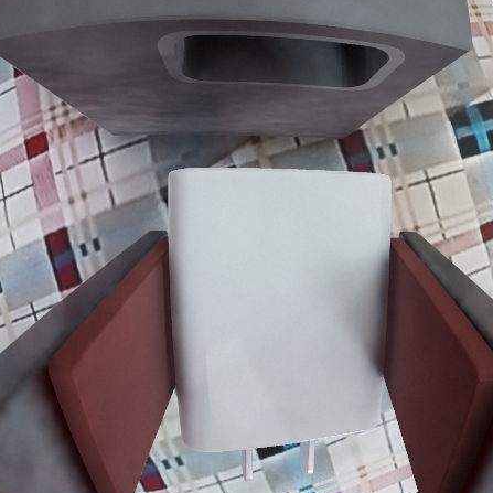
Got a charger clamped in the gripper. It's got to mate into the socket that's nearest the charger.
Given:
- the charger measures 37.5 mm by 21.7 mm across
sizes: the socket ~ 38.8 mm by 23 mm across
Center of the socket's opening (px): (279, 63)
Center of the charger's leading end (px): (277, 175)
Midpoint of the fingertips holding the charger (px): (282, 294)
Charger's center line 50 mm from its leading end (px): (277, 434)
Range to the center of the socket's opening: 7.9 cm
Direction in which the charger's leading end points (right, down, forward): [0.00, -1.00, -0.09]
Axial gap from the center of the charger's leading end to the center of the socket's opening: 22.1 mm
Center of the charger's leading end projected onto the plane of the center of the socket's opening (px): (279, 58)
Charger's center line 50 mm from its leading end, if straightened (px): (273, 436)
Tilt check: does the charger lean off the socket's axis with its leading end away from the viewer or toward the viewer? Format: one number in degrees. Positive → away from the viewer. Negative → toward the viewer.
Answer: -1
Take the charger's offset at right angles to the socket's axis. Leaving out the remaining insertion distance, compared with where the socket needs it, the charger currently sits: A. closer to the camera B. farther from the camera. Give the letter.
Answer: A
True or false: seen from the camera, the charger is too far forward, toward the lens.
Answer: True
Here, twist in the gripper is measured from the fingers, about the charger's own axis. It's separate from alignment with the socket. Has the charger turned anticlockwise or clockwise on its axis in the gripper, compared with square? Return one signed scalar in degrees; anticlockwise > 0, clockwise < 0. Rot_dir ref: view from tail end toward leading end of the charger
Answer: -16
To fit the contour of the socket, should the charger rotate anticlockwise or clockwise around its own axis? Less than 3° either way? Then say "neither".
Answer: Anticlockwise
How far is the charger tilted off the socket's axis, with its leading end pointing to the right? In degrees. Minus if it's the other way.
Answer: -1
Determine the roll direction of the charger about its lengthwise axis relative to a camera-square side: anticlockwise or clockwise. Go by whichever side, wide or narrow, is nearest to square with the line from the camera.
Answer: Clockwise
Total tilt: 1°
